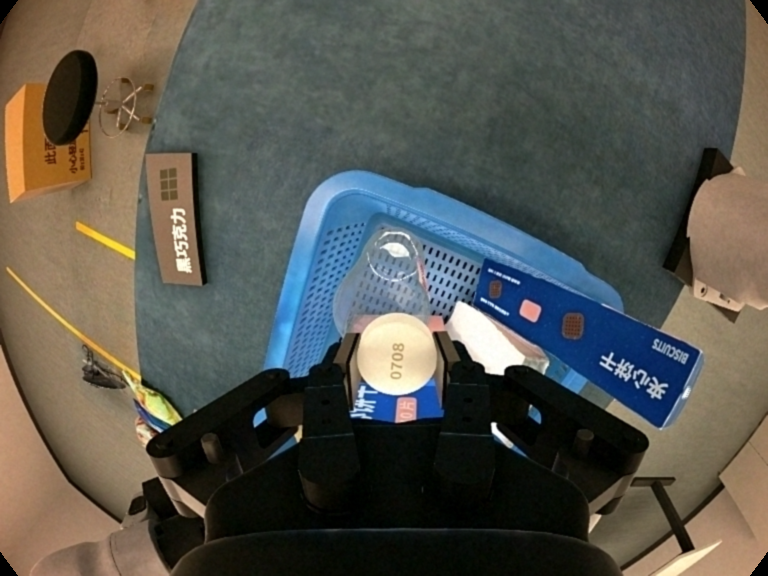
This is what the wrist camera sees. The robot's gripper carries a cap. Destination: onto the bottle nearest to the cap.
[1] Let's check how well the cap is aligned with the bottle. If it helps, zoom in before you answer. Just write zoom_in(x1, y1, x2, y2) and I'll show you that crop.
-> zoom_in(290, 230, 470, 410)
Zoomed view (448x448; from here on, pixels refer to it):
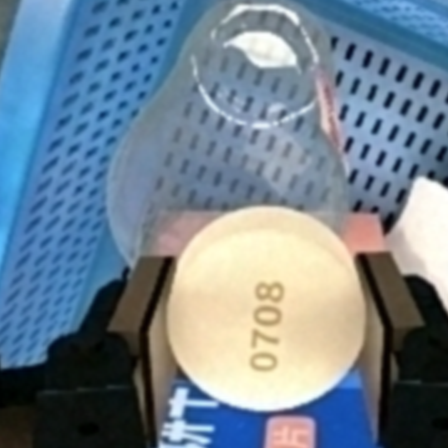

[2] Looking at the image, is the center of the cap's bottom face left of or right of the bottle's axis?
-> right

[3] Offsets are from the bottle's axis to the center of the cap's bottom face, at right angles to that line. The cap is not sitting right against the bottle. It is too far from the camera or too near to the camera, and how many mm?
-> Too near to the camera, by 2.0 mm.

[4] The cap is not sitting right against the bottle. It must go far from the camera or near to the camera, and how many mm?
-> Far from the camera, by 2.0 mm.

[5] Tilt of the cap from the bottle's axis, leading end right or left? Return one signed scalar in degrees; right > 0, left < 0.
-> -3

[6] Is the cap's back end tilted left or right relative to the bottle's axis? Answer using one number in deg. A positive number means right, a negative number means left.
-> 3

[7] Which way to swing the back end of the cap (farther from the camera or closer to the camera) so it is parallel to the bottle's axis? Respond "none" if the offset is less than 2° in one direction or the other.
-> farther

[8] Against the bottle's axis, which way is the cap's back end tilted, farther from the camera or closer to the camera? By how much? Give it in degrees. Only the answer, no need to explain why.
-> closer, 8°

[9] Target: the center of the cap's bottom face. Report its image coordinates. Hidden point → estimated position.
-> (265, 290)

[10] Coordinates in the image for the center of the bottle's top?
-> (209, 275)

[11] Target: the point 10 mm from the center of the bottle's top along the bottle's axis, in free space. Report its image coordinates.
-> (202, 301)

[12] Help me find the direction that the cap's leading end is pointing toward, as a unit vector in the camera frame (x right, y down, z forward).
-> [0.03, -0.23, 0.97]

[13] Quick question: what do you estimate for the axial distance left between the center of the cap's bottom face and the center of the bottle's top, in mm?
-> 5.2 mm

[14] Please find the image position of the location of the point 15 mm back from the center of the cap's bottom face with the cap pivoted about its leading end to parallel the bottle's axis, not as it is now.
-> (260, 333)

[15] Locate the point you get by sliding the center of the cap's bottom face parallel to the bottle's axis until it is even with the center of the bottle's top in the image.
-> (267, 277)
